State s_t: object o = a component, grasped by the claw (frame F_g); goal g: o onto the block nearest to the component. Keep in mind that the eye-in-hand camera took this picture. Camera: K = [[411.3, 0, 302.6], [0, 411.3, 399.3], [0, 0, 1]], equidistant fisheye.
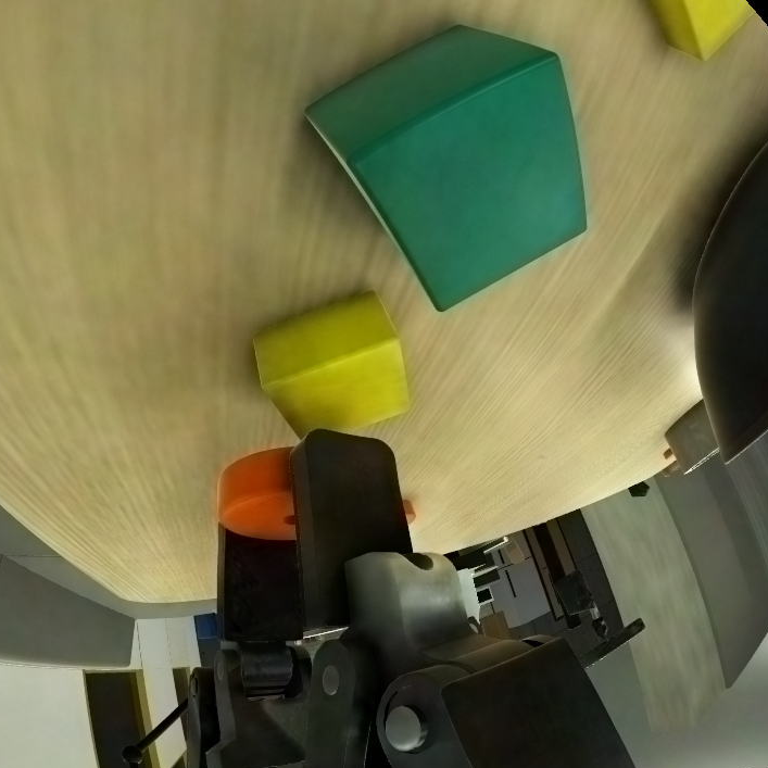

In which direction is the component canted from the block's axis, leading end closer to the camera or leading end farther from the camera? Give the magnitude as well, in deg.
Farther, 1°

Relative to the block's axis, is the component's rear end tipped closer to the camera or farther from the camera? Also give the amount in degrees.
Closer, 1°

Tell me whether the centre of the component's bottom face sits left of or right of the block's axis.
Left

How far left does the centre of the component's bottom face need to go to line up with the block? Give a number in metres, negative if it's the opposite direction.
-0.0167

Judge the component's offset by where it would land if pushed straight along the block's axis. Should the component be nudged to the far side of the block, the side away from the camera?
No

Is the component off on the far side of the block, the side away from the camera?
Yes

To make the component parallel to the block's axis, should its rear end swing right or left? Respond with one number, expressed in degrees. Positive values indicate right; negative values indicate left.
+8

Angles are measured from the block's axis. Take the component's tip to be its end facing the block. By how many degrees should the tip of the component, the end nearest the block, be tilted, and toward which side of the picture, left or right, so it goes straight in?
8° to the left
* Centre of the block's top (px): (345, 401)
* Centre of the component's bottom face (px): (294, 480)
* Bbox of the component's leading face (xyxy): [217, 443, 369, 506]
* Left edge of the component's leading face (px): (222, 488)
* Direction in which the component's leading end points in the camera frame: [-0.07, -0.82, 0.57]
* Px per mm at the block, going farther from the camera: 2.3
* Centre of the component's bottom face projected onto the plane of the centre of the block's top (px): (285, 439)
